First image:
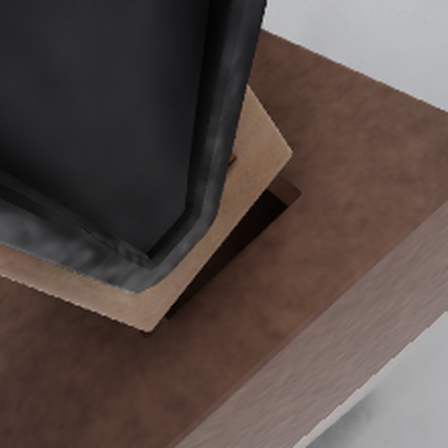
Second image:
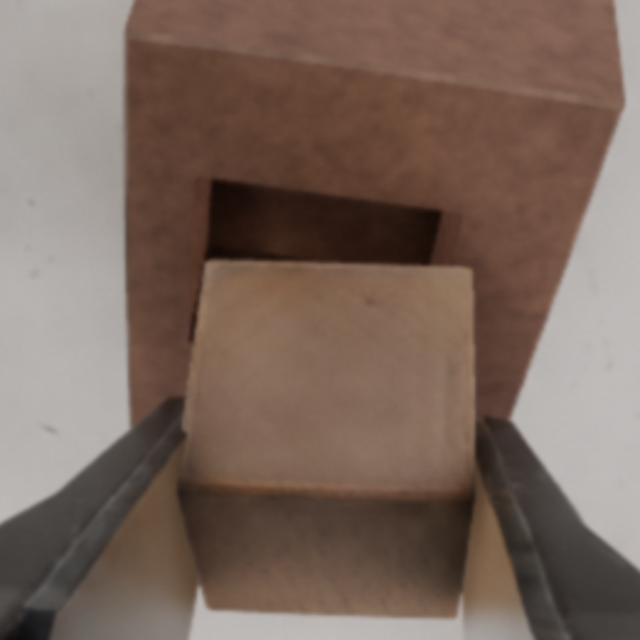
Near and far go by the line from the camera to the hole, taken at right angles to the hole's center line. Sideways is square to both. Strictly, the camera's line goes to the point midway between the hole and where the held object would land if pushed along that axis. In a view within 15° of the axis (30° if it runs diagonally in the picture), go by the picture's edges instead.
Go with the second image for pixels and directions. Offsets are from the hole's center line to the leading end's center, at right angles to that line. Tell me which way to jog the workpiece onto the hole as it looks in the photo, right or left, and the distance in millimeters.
Left, 3.8 millimeters

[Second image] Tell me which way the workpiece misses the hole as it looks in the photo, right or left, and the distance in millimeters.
Right, 3.8 millimeters

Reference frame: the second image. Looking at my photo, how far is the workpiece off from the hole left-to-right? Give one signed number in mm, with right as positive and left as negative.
+3.8 mm

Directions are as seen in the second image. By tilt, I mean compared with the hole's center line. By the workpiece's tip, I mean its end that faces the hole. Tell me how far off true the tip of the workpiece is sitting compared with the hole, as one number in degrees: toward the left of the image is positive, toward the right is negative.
2°

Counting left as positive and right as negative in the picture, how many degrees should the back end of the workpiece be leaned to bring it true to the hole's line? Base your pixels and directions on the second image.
2°

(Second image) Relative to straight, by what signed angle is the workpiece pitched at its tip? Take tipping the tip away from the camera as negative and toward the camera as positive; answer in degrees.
+3°

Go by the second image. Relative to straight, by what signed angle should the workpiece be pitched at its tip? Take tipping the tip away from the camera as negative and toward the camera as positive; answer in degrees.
-3°

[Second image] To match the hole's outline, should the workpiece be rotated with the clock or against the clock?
with
